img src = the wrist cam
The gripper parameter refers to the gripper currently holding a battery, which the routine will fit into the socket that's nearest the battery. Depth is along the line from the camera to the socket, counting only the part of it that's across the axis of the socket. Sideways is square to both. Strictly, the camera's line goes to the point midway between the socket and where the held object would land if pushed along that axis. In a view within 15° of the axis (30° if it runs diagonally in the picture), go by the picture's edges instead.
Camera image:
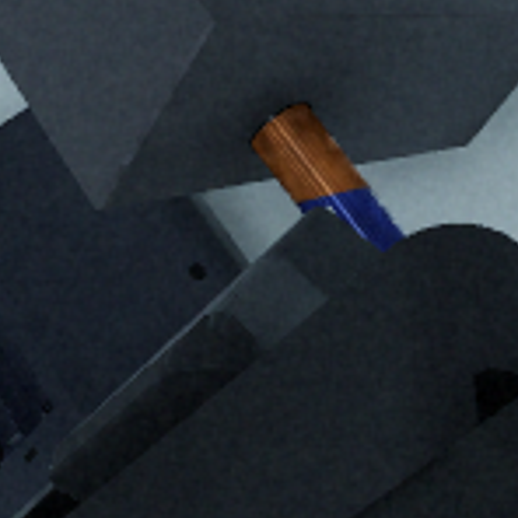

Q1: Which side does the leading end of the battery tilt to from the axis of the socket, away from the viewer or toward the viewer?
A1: toward
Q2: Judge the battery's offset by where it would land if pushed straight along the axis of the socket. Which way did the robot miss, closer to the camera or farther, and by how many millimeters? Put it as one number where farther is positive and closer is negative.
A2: -5 mm
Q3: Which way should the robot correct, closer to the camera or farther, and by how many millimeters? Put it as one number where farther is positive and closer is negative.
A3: +5 mm
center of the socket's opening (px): (281, 128)
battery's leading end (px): (274, 118)
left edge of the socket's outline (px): (251, 151)
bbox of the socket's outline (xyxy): [249, 102, 311, 154]
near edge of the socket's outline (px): (270, 115)
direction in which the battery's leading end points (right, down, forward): [-0.58, -0.78, 0.24]
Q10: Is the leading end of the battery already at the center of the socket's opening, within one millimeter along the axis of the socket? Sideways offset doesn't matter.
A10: yes
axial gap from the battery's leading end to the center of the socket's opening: 0 mm
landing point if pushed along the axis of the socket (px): (272, 116)
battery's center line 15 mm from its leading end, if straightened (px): (331, 193)
